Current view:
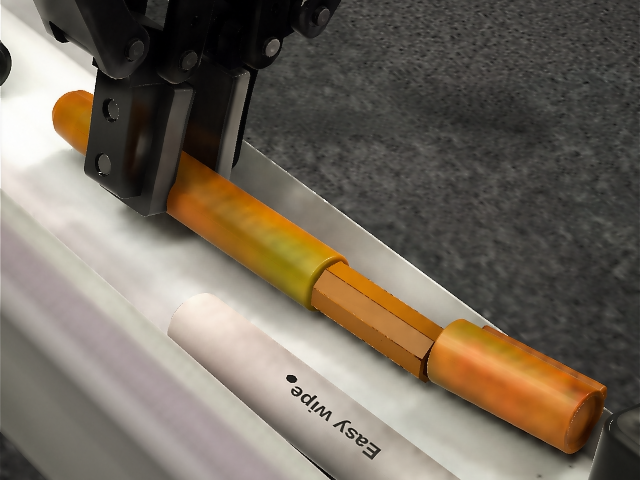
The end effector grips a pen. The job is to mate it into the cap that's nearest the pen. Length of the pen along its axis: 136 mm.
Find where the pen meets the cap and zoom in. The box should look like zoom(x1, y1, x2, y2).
zoom(290, 240, 530, 480)
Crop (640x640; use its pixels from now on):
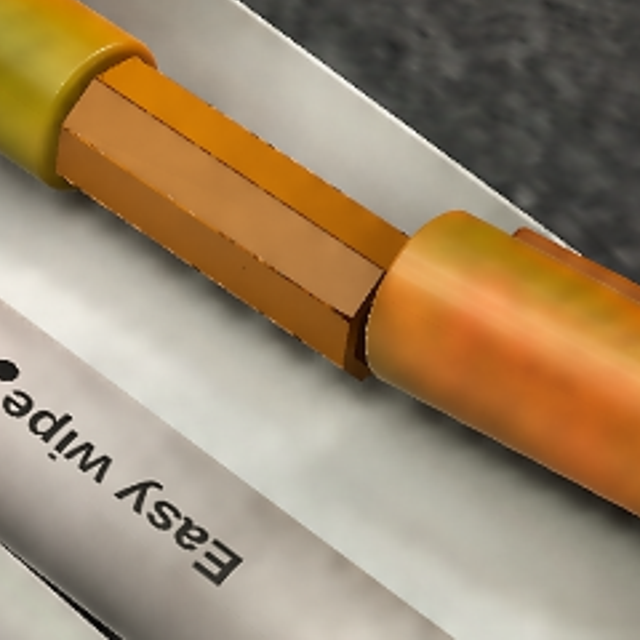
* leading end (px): (395, 316)
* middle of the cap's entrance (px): (421, 294)
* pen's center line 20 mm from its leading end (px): (230, 205)
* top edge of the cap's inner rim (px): (461, 219)
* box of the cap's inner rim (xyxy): [369, 218, 473, 370]
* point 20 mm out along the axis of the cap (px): (243, 199)
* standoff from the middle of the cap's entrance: 2.3 mm
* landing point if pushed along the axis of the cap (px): (415, 327)
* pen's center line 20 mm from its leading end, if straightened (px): (219, 221)
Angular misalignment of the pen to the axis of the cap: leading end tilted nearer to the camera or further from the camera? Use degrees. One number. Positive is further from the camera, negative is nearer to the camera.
-1
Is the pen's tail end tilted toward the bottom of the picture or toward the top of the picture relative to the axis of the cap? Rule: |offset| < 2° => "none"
up
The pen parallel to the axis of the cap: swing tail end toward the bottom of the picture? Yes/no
yes
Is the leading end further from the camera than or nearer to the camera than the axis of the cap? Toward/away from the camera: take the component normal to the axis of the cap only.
further
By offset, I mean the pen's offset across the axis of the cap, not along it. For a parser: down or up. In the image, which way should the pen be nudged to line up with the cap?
up
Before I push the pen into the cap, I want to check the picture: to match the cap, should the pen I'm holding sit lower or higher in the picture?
higher
